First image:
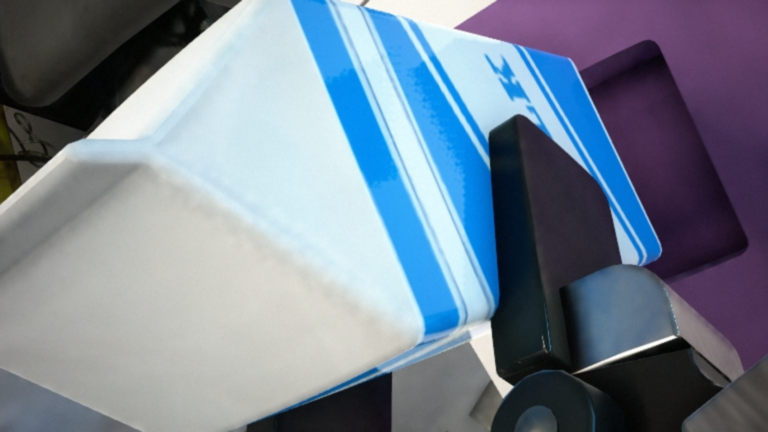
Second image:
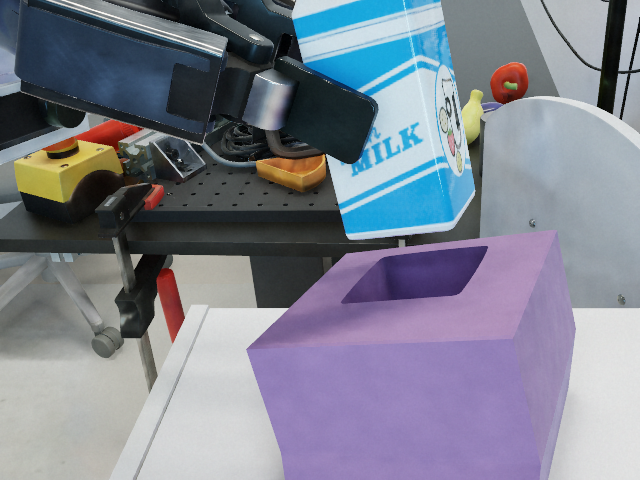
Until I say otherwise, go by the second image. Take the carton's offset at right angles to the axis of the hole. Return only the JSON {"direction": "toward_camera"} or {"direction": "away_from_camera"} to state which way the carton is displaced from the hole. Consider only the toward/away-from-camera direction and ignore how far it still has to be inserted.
{"direction": "away_from_camera"}
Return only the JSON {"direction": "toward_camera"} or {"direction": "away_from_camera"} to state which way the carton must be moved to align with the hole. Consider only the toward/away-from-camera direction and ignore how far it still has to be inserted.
{"direction": "toward_camera"}
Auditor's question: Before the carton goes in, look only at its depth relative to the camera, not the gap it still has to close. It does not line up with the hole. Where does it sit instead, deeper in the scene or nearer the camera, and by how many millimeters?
Deeper in the scene, 4.6 mm
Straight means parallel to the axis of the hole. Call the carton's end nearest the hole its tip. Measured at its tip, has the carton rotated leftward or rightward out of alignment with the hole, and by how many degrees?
Leftward, 2°
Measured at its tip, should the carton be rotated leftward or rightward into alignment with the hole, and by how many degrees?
Rightward, 2°
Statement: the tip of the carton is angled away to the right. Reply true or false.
false
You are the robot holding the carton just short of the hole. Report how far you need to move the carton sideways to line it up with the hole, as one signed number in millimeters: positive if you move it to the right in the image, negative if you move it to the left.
-3.9 mm
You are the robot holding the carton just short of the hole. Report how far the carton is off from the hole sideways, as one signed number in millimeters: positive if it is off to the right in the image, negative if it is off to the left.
+3.9 mm
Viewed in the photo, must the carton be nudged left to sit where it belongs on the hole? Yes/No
Yes
